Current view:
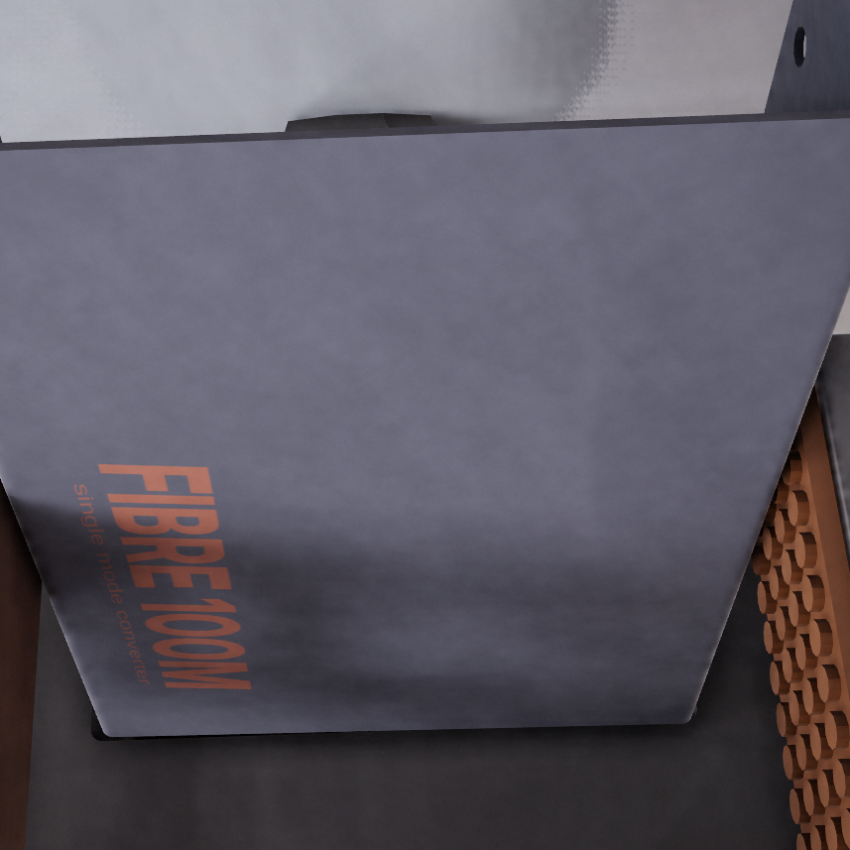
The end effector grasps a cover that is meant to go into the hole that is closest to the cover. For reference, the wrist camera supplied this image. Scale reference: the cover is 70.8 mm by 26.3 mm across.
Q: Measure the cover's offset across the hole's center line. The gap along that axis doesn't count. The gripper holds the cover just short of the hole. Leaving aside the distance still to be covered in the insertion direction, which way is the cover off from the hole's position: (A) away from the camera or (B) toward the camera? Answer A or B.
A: B

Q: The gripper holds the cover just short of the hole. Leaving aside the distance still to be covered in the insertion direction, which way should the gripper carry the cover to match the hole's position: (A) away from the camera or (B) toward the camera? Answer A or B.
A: A

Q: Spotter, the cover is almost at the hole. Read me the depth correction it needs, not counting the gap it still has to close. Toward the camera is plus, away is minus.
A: -4.5 mm
